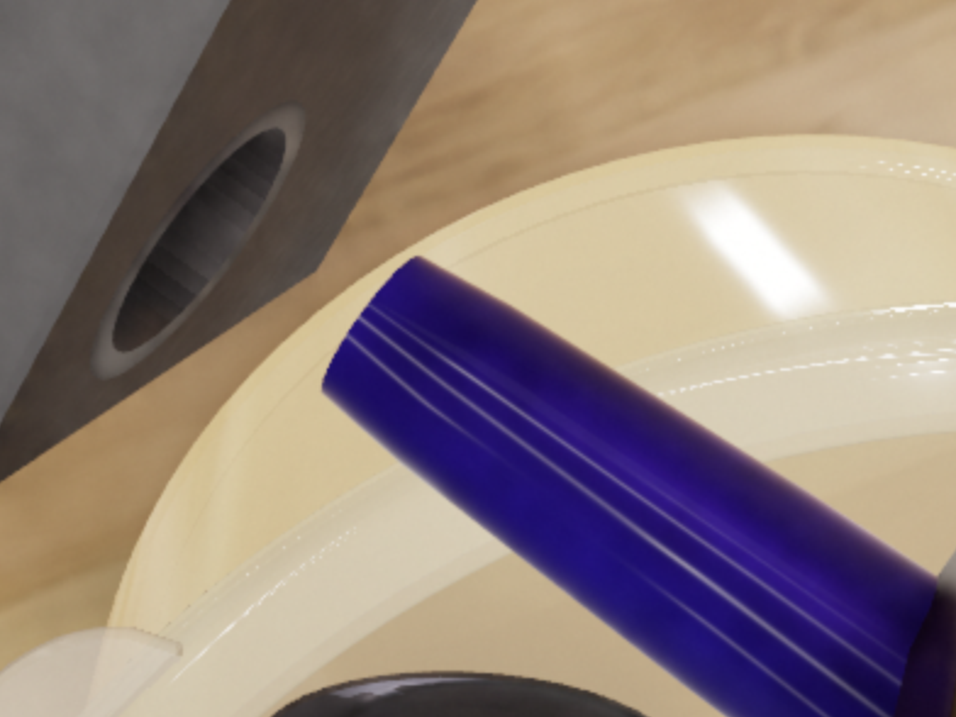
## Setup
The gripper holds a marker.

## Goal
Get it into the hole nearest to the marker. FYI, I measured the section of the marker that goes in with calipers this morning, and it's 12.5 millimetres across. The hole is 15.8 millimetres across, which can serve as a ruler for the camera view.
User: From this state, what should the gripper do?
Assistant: Swing the marker's tail end 3° away from the camera, pivoting on its leading end. Move the marker 1.7 mm down in the image and 3.2 mm away from the camera. Then push it straight in.
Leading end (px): (372,324)
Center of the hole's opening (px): (202,240)
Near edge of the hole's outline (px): (172,220)
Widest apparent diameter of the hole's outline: 275 px
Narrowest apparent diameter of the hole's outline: 66 px
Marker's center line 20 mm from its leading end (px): (668,532)
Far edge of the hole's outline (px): (228,257)
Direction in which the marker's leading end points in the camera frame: [-0.82, -0.55, 0.15]
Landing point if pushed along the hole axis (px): (208,208)
